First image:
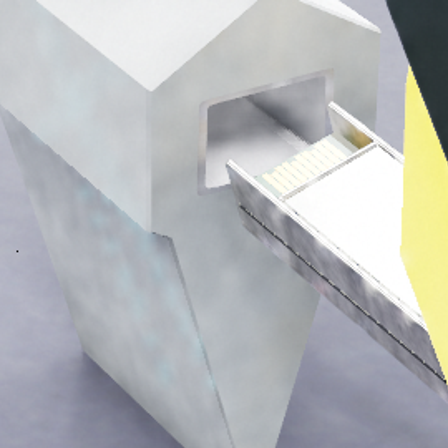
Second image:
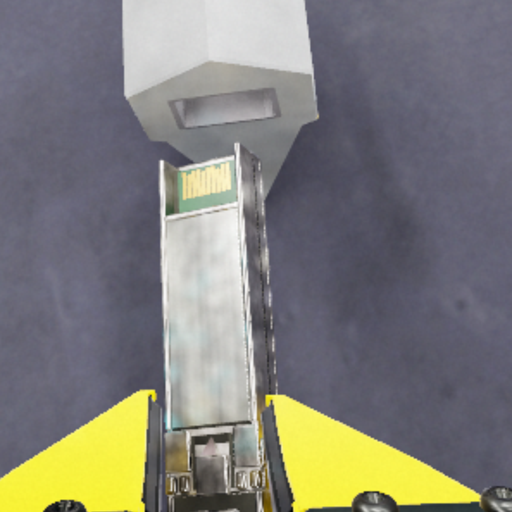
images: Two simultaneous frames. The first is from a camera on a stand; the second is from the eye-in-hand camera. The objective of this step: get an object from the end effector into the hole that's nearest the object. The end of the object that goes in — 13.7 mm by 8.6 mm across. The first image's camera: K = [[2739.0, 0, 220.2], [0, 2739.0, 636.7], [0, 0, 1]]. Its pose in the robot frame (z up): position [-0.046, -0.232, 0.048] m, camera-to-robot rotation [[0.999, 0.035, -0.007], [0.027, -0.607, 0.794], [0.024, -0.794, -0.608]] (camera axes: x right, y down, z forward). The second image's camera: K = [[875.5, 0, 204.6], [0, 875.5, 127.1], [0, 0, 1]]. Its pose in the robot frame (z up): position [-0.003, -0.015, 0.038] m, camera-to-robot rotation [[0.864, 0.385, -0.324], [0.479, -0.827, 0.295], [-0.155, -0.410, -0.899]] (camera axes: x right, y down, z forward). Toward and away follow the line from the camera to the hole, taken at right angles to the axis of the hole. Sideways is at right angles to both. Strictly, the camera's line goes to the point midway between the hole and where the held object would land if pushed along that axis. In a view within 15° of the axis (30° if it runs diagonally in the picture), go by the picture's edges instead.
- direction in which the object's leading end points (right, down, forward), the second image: [-0.04, -0.91, 0.42]
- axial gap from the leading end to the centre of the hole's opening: 8.1 mm
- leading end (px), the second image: (209, 155)
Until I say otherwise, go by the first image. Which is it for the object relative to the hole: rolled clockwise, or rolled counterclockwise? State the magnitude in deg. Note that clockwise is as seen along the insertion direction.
16.7 degrees counterclockwise
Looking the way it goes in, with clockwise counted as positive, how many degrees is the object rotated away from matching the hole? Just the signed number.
-16.7
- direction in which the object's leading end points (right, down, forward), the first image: [-0.50, -0.54, 0.68]
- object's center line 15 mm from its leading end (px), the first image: (362, 224)
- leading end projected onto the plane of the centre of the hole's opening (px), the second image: (206, 108)
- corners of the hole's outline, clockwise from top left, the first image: (206, 105), (327, 74), (323, 157), (205, 189)
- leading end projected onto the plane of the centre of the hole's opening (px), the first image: (243, 128)
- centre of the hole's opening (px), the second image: (225, 109)
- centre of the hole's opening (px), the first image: (266, 132)
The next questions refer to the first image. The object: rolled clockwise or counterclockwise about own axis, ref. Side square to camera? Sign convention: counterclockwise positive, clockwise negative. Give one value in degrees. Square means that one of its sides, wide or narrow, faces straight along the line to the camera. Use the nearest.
-28.2
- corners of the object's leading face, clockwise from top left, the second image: (156, 156), (239, 136), (261, 155), (182, 173)
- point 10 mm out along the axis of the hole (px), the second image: (230, 168)
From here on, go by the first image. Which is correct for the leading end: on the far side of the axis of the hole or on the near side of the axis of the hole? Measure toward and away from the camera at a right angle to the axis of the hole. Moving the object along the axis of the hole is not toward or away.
near side
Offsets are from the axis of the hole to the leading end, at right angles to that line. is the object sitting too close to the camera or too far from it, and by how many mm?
too close to the camera, 2.9 mm
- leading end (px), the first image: (284, 160)
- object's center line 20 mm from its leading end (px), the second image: (216, 284)
